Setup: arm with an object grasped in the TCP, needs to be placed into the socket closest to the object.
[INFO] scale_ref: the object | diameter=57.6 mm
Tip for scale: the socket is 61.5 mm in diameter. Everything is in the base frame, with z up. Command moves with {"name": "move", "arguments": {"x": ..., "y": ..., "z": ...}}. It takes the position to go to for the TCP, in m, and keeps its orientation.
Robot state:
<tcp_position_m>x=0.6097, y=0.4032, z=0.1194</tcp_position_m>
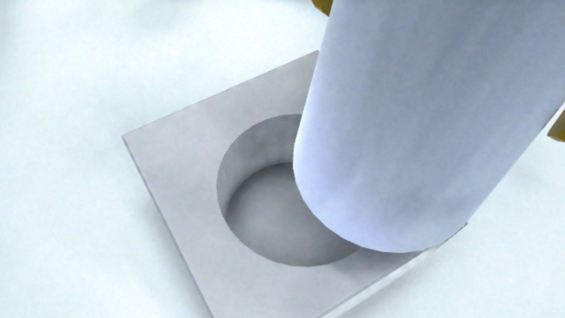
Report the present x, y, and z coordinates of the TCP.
x=0.6097, y=0.4032, z=0.1194
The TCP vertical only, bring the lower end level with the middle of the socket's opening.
{"name": "move", "arguments": {"x": 0.6097, "y": 0.4032, "z": 0.0998}}
